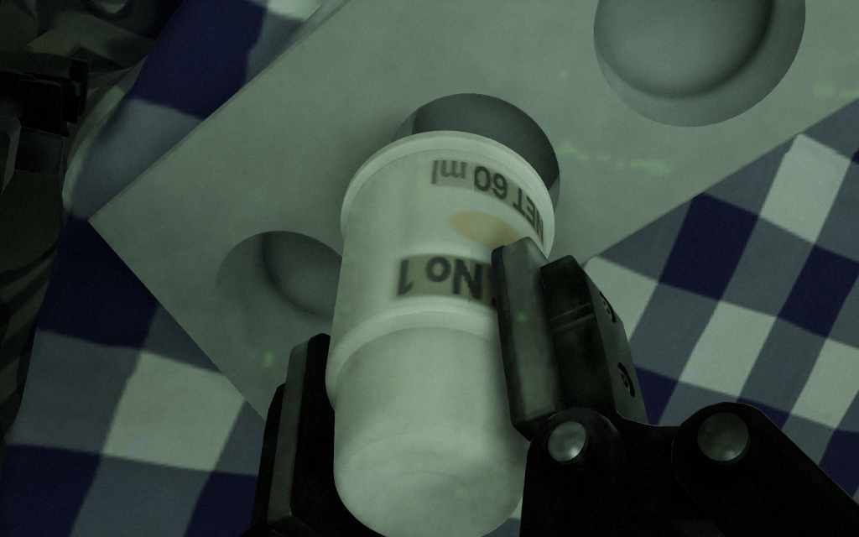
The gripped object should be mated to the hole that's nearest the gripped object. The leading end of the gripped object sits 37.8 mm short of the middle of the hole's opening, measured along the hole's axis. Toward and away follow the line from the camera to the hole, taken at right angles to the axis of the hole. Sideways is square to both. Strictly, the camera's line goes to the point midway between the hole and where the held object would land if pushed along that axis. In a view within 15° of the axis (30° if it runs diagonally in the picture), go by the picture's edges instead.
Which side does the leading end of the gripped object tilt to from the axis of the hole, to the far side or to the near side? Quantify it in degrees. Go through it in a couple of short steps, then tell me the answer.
Leading end at (447, 223)
50 mm back along its center line: (435, 394)
If it were straight, that would be at (396, 331)
The difference has a component of 47.2 px to the far side
At about 5.25 px/mm, that's 47.2 / 5.25 = 9.0 mm
Its back end leans asin(9.0 / 50) = 10° that way, so its leading end points to the near side
=> 10° to the near side

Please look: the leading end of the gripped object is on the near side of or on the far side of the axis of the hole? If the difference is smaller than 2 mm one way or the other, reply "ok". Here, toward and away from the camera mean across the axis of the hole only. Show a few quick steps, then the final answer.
Leading end at (447, 223), hole at (469, 182)
Gap along the axis ≈ 37.8 mm
Pushed straight in, it lands at (471, 172)
Its miss has a component of 9.7 px to the near side
Scale that way ≈ 3.71 px/mm
Offset = 9.7 / 3.71 = 2.6 mm
=> near side

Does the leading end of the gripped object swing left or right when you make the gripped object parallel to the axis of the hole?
right

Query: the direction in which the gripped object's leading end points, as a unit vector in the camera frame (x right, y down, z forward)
[0.06, -0.61, 0.79]
